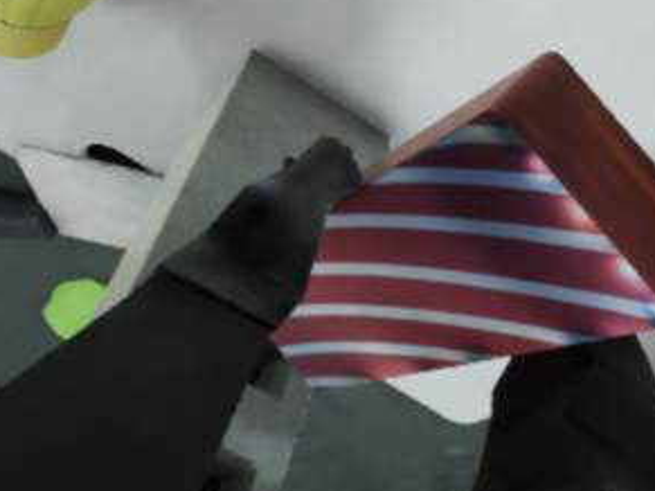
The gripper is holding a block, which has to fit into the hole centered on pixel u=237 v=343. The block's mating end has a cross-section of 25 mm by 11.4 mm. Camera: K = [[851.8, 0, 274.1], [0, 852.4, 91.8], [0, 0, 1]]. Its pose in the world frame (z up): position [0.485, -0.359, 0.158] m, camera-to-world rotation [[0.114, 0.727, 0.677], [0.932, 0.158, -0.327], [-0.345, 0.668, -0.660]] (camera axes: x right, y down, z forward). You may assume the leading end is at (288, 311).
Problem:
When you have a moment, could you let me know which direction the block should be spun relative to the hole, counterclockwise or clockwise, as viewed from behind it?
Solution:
Counterclockwise
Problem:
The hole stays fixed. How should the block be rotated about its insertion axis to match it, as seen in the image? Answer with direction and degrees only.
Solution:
counterclockwise 21.5 degrees
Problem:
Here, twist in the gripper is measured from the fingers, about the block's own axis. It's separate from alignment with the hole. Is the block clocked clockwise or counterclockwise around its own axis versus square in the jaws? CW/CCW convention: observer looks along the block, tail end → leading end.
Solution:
clockwise
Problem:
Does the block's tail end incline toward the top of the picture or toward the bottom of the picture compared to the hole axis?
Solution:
down
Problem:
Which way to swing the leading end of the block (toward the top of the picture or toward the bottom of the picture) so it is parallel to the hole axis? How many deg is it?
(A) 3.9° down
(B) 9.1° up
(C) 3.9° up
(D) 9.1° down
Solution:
D
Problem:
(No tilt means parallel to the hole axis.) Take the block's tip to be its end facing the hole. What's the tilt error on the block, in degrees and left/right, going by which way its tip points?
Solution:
4.5° right
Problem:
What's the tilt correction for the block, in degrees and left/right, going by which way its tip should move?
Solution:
4.5° left
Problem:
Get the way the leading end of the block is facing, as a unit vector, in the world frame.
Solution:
[0.80, -0.57, -0.18]
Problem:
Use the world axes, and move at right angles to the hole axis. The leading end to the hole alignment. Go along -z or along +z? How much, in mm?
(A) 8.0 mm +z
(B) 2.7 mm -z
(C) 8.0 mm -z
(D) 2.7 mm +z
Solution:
C
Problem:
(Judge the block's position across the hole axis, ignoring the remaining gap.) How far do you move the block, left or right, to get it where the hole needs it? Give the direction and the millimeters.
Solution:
7.4 mm right
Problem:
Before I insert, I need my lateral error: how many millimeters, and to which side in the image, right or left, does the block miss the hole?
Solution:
7.4 mm, left
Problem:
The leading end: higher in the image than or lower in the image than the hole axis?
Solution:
lower
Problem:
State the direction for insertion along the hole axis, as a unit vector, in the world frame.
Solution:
[0.81, -0.59, 0.00]
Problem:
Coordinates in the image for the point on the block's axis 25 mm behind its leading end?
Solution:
(357, 283)
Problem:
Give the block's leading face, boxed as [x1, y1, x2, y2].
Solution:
[216, 232, 357, 394]
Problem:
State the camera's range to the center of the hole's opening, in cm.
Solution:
18.2 cm
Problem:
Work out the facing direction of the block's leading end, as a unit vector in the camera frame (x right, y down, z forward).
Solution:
[-0.38, 0.38, 0.85]
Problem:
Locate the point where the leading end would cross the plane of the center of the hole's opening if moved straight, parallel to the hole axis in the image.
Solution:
(202, 366)
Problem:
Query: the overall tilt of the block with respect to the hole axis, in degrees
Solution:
10.2
